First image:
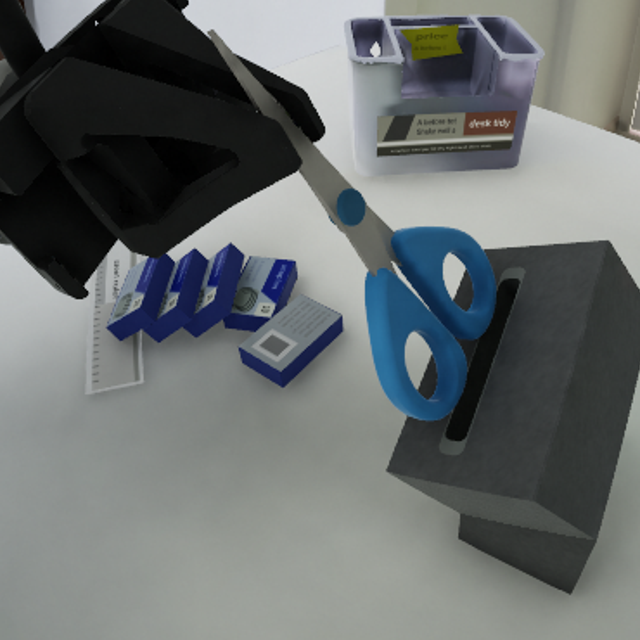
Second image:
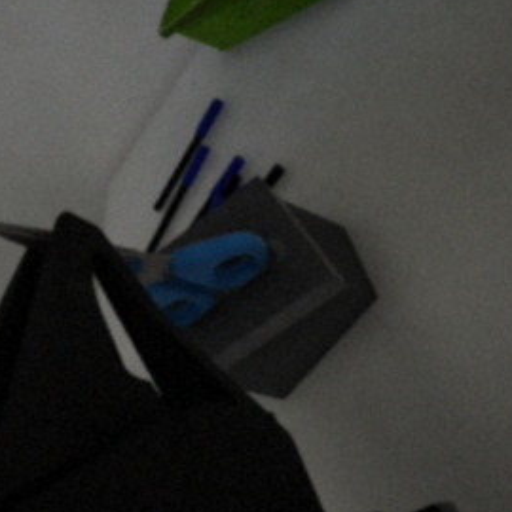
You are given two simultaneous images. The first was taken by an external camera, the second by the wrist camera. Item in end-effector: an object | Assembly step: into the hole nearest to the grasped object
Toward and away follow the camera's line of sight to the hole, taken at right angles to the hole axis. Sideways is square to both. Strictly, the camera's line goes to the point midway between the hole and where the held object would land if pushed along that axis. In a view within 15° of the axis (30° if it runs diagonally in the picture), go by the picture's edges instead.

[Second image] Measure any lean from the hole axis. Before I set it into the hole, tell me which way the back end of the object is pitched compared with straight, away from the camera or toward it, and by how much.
Away from the camera by 5°

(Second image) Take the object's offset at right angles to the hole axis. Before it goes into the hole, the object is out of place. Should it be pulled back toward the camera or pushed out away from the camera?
Pushed out

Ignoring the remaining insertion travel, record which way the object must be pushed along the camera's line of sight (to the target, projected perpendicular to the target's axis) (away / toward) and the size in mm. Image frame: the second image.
Away, 3.5 mm

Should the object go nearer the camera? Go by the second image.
No
